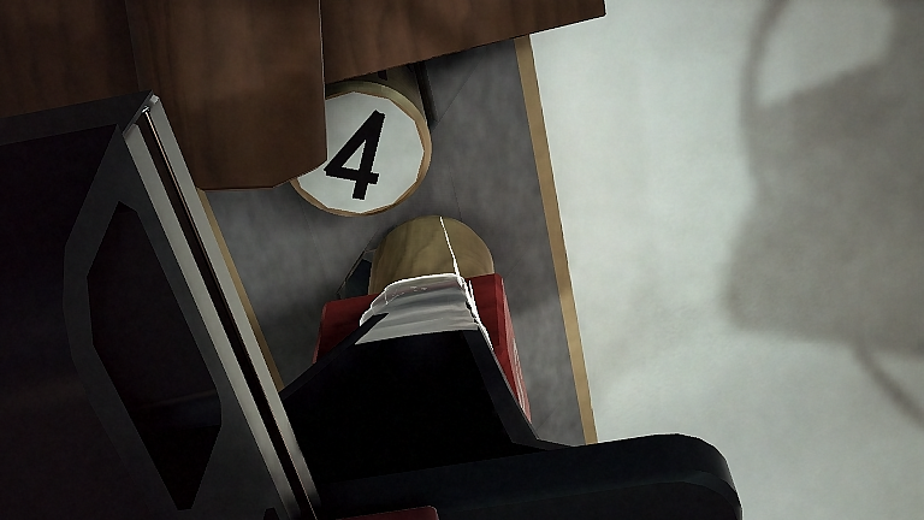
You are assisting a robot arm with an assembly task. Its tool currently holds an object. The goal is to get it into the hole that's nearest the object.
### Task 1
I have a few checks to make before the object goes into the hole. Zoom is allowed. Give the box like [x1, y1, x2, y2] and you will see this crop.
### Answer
[150, 70, 570, 490]
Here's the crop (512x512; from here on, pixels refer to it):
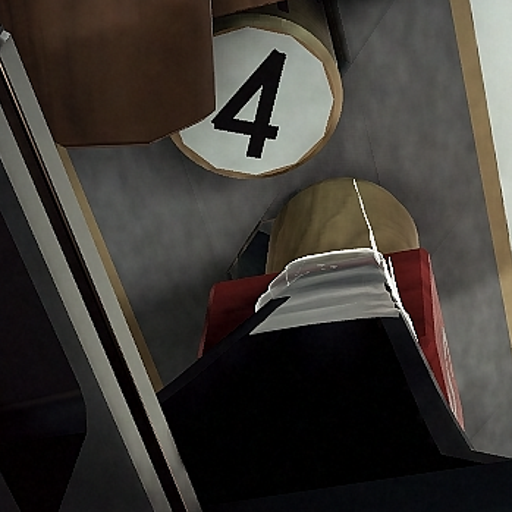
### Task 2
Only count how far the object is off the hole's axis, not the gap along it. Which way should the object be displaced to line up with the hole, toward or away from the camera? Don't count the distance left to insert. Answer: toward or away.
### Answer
away
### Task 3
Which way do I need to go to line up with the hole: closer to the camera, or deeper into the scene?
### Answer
Deeper into the scene.
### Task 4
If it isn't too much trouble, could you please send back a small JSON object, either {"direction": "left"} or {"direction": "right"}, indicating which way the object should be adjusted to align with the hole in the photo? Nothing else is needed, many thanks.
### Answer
{"direction": "left"}
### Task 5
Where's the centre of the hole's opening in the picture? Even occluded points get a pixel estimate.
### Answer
x=315, y=283
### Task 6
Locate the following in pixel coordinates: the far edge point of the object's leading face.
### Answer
x=353, y=286
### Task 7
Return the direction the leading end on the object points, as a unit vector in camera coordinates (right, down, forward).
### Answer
[-0.01, -0.54, 0.84]
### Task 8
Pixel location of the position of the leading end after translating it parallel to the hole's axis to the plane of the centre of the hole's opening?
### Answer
x=343, y=224
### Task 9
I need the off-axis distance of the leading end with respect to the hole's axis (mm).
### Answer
12.4
